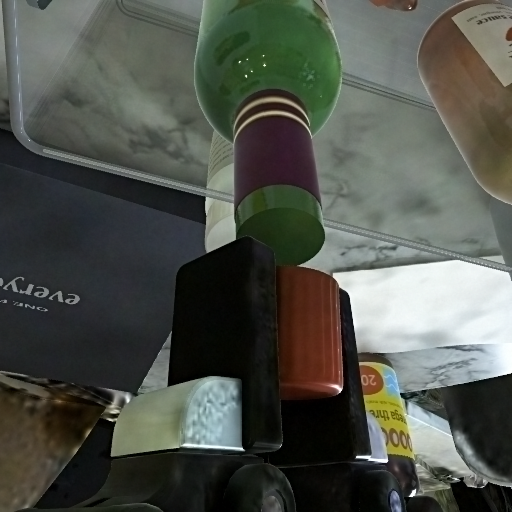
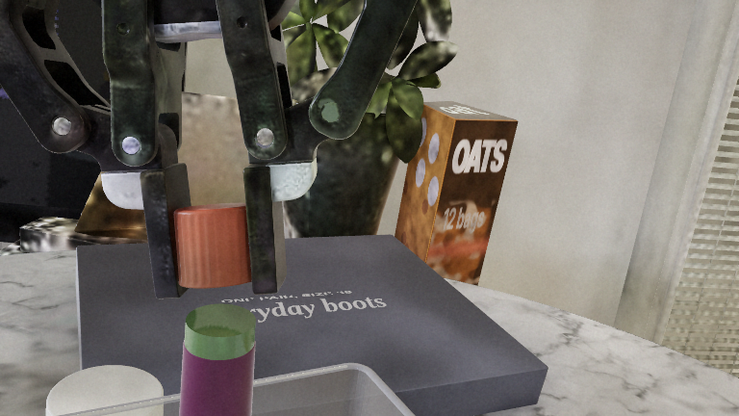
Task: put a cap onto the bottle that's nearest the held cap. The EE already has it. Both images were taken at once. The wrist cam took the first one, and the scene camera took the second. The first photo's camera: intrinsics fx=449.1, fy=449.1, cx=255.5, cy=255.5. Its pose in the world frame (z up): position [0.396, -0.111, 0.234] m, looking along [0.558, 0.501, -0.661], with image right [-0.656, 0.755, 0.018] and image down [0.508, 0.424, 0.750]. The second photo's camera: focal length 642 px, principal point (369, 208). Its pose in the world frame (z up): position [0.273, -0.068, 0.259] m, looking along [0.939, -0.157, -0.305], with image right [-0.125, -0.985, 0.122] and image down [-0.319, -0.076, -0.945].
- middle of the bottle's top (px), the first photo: (280, 240)
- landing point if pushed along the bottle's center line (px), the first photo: (279, 245)
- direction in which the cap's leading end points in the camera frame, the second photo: [0.05, 1.00, 0.09]
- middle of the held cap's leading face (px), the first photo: (282, 287)
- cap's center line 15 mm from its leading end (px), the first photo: (281, 357)
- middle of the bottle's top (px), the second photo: (221, 319)
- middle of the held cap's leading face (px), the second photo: (220, 280)
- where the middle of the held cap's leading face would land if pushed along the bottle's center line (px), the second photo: (218, 317)
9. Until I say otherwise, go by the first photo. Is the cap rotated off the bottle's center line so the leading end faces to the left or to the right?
right
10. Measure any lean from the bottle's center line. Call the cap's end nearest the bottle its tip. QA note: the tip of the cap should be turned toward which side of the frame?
Left
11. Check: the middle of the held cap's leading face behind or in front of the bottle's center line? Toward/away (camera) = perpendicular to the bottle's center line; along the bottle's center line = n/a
behind
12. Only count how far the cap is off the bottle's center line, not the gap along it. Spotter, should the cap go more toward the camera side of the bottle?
Yes
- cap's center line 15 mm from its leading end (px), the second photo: (217, 229)
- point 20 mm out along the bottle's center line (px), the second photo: (224, 257)
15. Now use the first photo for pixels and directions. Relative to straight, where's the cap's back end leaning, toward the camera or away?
It's leaning away from the camera.
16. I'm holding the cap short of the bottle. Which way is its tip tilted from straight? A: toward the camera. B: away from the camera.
A
